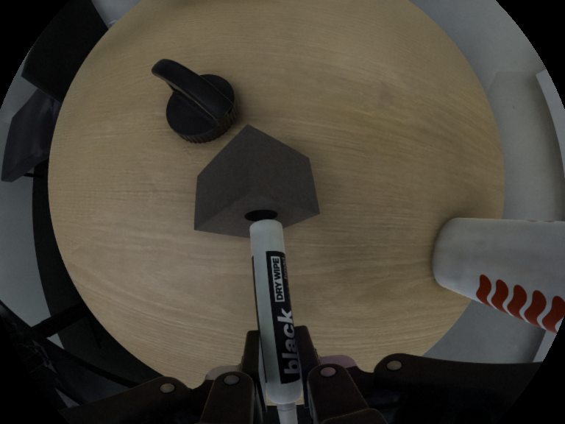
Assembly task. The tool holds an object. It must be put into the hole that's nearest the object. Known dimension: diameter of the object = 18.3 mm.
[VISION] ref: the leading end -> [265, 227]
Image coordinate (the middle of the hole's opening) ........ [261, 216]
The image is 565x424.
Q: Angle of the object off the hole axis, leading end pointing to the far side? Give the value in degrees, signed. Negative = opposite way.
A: 10
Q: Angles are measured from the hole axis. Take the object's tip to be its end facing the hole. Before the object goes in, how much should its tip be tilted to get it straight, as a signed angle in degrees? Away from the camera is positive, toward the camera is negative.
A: -10°
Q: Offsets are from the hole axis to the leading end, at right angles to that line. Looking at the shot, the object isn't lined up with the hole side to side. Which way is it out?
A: Right
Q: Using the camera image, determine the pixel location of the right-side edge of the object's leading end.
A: [282, 225]
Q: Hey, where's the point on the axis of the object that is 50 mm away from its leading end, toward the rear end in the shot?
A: [274, 318]
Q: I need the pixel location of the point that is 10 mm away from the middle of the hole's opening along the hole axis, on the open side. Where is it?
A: [262, 232]
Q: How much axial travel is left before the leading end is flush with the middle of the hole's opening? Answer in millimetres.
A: 6.9 mm
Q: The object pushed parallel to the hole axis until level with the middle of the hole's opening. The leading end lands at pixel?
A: [264, 215]
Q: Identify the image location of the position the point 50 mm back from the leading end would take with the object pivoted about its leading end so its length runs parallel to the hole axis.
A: [274, 317]
